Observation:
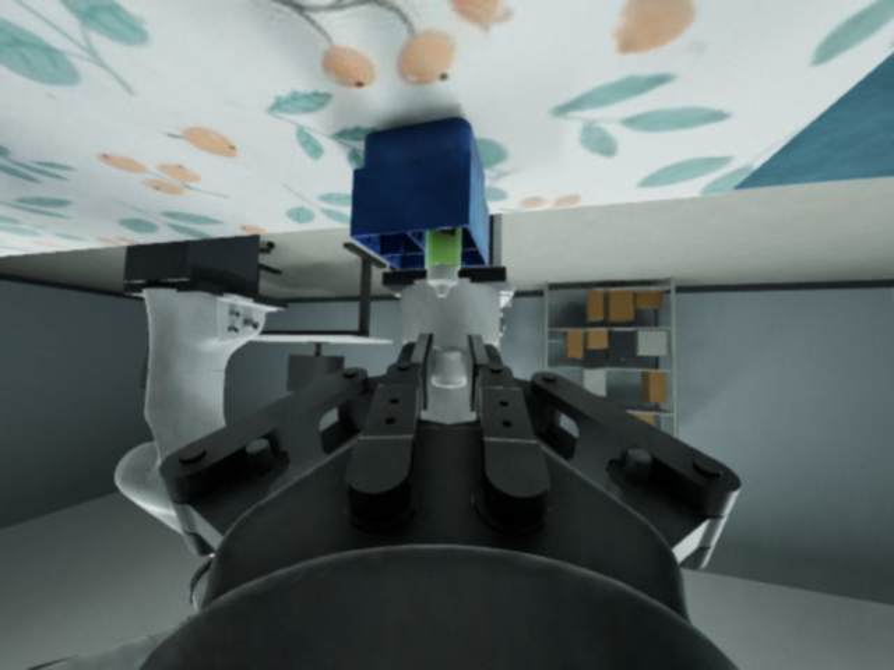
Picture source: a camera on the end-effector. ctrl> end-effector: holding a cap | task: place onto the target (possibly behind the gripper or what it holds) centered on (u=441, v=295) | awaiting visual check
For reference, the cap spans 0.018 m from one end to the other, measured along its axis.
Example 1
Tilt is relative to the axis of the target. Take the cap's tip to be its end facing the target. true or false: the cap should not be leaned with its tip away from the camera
false
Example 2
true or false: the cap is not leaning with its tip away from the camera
true
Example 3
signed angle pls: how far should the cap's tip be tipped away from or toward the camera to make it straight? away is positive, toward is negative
+9°
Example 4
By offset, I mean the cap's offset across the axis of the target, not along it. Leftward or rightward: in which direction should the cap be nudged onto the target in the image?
Leftward
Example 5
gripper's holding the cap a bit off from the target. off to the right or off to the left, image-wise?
to the right
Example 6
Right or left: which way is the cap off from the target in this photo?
It's off to the right.
